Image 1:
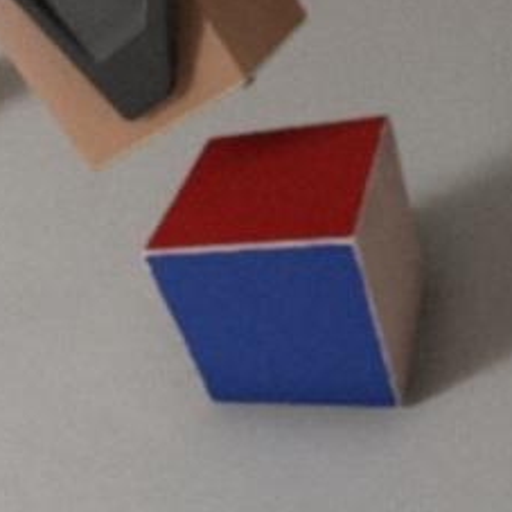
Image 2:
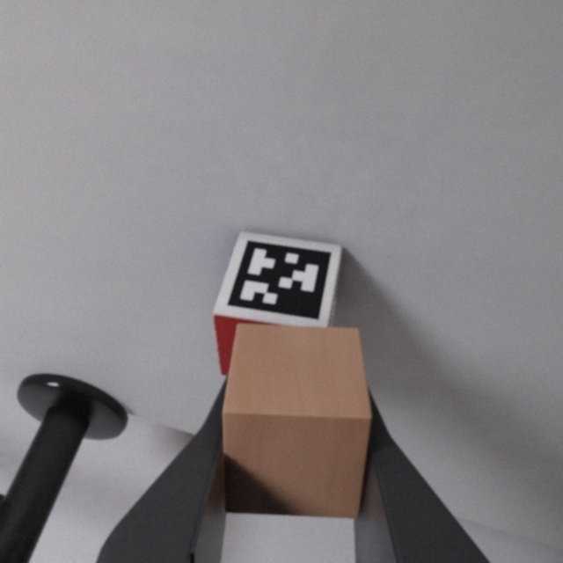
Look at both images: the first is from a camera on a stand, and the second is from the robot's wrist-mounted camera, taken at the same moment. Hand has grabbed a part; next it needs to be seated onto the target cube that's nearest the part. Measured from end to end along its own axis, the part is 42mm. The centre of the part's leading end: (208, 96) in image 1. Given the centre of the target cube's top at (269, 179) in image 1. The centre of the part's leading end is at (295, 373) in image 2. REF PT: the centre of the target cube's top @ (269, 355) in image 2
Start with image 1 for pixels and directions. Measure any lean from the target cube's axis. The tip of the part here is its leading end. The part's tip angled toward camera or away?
toward
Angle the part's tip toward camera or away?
away
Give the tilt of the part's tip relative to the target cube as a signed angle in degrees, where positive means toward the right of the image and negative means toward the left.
+14°
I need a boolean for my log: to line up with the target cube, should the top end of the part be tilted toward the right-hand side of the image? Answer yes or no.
yes
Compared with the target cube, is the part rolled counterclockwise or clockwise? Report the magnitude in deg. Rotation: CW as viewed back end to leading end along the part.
counterclockwise, 1°
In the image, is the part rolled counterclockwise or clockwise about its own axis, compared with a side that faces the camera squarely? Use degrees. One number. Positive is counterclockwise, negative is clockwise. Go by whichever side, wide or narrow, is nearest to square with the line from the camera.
-30
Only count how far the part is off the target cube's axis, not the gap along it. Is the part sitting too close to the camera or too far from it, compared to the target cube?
Too far
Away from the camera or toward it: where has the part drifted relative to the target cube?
Away from it
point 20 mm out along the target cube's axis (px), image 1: (238, 85)
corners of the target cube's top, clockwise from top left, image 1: (206, 136), (391, 111), (356, 239), (137, 253)
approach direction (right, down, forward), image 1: [0.31, 0.78, 0.55]
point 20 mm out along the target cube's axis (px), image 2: (257, 403)
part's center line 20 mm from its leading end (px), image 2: (295, 413)
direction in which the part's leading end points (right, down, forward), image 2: [0.03, -0.49, 0.87]
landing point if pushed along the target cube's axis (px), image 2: (302, 341)
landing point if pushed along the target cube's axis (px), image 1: (228, 152)
